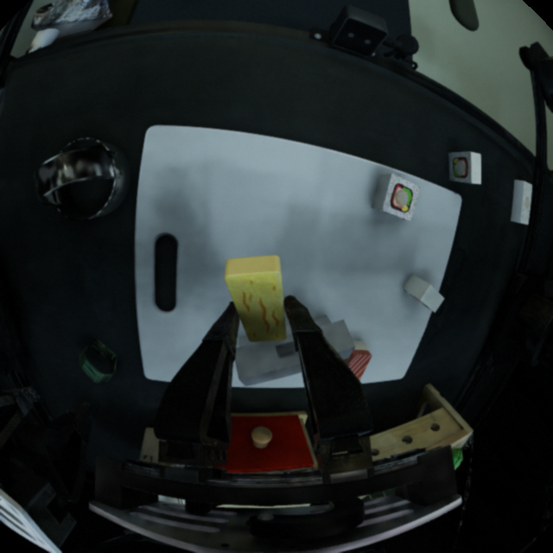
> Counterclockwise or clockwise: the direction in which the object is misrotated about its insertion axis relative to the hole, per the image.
clockwise
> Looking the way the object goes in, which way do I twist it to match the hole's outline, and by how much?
Counterclockwise, 11°
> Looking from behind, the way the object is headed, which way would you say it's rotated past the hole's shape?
Clockwise.
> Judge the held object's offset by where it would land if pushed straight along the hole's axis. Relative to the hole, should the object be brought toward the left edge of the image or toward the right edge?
It should be brought toward the right edge.
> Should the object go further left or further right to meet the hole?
right
